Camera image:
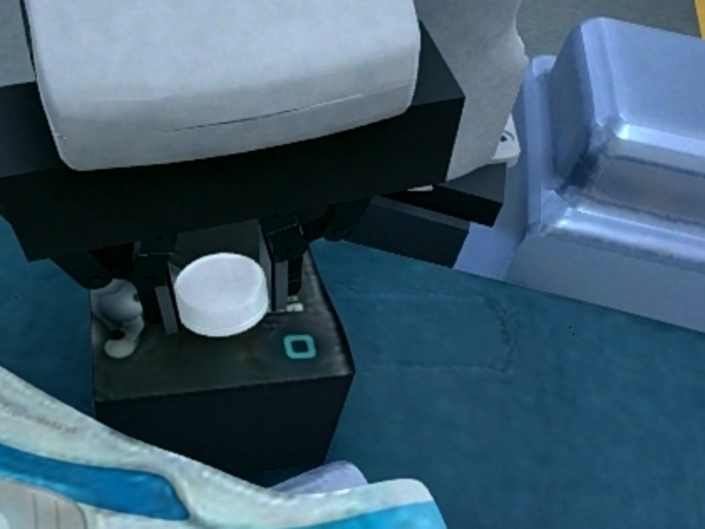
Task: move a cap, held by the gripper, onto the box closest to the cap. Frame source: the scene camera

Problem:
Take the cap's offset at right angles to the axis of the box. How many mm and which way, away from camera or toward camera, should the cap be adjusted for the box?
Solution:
14 mm away from the camera.

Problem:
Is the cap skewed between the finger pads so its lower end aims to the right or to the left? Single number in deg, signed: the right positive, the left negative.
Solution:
+0.1

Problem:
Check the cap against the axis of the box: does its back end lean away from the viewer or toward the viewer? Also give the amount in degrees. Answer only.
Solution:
Away, 7.2°

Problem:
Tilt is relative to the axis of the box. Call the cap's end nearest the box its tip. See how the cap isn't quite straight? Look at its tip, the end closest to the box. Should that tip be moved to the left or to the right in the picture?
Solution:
Left

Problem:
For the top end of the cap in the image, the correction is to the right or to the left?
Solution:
right
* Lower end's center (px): (223, 303)
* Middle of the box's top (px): (214, 293)
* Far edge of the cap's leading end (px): (227, 273)
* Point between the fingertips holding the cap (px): (222, 296)
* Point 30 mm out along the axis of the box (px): (219, 247)
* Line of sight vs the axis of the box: 40.1°
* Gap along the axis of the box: 10 mm
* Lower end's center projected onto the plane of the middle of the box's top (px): (221, 318)
